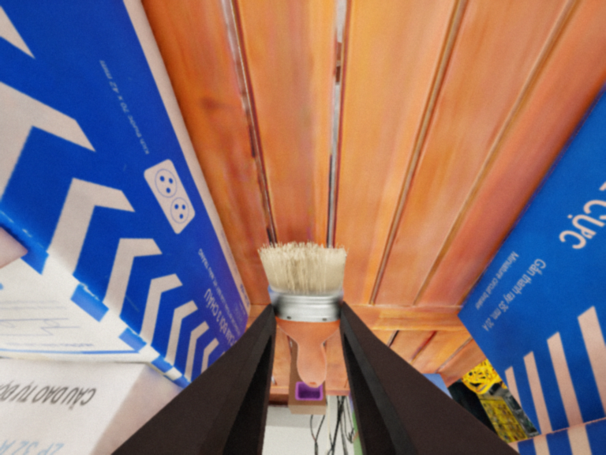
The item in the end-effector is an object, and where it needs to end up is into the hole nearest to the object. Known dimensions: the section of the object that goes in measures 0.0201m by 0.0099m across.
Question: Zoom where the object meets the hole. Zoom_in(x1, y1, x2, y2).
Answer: zoom_in(250, 330, 350, 430)
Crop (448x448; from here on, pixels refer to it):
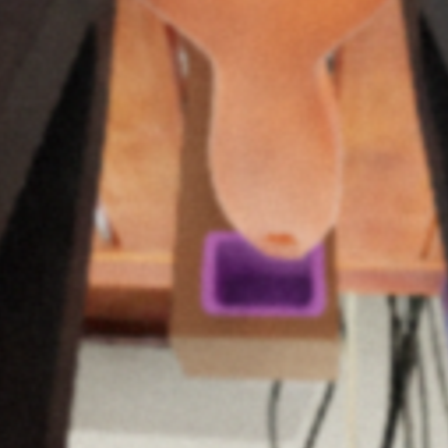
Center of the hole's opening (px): (263, 272)
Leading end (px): (284, 236)
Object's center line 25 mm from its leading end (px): (280, 191)
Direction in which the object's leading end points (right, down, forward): [0.06, 0.81, 0.58]
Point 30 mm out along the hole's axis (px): (256, 226)

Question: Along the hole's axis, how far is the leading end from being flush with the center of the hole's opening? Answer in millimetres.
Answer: Unclear when looking along the axis: roughly 10 to 35 mm. A look from the side would settle it.
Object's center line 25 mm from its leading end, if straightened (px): (279, 192)
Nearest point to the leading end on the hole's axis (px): (258, 238)
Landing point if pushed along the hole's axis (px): (287, 271)

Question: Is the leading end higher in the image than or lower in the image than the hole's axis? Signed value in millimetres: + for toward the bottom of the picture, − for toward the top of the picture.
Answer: 0
